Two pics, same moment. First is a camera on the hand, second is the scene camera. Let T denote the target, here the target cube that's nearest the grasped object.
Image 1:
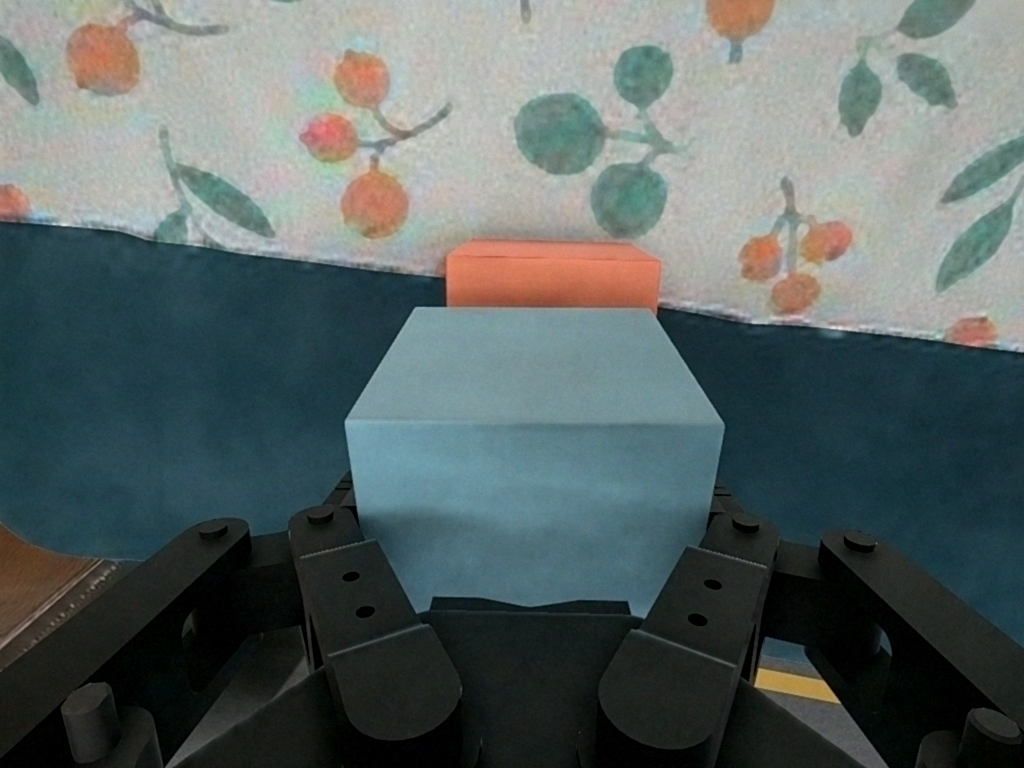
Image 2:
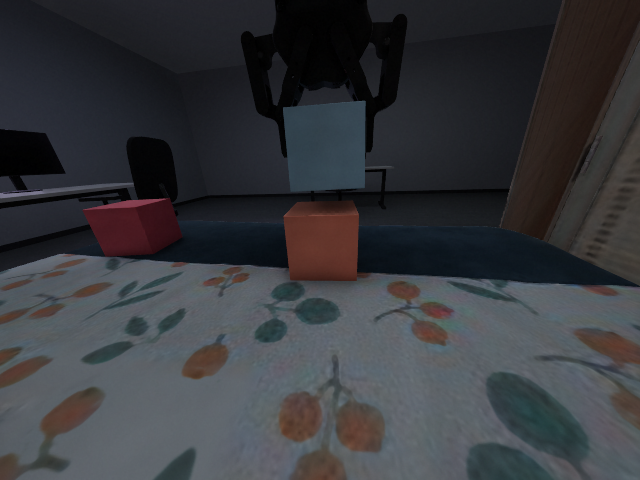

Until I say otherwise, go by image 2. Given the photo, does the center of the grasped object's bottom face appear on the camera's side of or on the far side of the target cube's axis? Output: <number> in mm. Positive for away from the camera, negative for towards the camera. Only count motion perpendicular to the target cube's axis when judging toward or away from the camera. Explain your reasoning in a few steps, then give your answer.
Image 2: leading end at (328, 189), target cube at (322, 207)
Image 1: leading end at (530, 411), target cube at (548, 361)
Let g be the gap along the axis, d the offset away from image 2's camera, and s the offset to the right in image 2
s ≈ 6.3 mm
In image 2 it looks 18.4 mm out along the axis: 0.98 g + 0.21 d = 18.4
In image 1 it looks 15.7 mm out along the axis: 0.28 g + 0.96 d - 0.04 s = 15.7
Solving: g = 16.2 mm, d = 11.9 mm
Answer: 11.9
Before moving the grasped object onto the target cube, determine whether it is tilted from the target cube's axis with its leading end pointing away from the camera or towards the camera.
towards
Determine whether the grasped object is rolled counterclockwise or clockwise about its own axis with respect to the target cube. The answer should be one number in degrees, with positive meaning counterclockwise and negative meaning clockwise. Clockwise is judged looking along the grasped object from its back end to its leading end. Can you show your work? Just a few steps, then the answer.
Across its leading end, its midline runs from (296, 191) to (359, 188)
Matched to the target cube, that would run from (297, 191) to (360, 188)
So it's rolled about 1° counterclockwise
Answer: 1
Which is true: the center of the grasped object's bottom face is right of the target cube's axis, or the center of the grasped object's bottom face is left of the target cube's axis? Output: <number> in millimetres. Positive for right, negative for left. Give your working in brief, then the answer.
Leading end at (328, 189), target cube at (322, 207)
Gap along the axis ≈ 16.2 mm
Pushed straight on, it lands at (328, 204)
Its miss has a component of 5.7 px right
Scale that way ≈ 0.91 px/mm
Offset = 5.7 / 0.91 = 6.3 mm
Answer: 6.3
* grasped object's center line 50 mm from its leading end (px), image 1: (529, 510)
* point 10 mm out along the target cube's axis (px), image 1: (549, 370)
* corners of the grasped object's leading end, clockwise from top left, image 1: (414, 306), (650, 307), (629, 502), (430, 499)
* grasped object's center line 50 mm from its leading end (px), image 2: (326, 140)
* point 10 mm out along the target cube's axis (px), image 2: (322, 197)
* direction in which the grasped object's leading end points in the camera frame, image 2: [0.05, 0.97, 0.25]
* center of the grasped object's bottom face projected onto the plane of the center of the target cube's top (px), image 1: (531, 394)
